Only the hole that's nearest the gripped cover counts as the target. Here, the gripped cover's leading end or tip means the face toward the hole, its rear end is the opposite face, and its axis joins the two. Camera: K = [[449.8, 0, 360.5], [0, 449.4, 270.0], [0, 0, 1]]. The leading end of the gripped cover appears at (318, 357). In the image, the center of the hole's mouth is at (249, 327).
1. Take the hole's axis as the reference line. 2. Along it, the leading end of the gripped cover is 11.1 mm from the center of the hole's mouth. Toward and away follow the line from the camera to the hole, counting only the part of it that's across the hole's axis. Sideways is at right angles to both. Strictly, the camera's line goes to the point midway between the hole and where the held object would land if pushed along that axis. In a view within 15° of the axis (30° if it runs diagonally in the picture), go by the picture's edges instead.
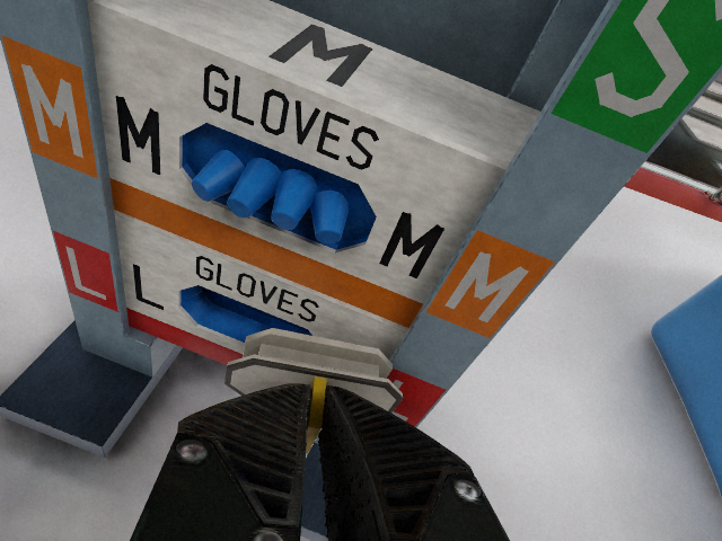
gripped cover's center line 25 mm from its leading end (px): (309, 428)
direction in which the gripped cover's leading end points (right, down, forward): [0.04, -0.73, 0.68]
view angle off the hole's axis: 56.0°
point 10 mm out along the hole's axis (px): (237, 347)
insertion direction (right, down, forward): [0.25, -0.64, 0.73]
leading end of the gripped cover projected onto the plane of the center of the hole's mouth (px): (328, 333)
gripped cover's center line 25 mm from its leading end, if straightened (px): (292, 422)
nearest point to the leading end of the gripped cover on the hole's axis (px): (236, 350)
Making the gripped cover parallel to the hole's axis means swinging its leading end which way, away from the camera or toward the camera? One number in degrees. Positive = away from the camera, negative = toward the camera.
0.5
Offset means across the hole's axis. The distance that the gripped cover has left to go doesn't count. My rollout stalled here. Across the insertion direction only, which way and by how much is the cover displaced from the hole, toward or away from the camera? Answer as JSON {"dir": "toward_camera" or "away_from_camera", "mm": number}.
{"dir": "toward_camera", "mm": 18.0}
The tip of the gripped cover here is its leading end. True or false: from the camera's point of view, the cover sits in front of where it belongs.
True
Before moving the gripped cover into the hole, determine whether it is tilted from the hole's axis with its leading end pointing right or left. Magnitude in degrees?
left, 13.2°
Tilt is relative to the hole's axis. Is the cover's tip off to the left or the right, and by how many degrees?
The left, 13.2°
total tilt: 13.2°
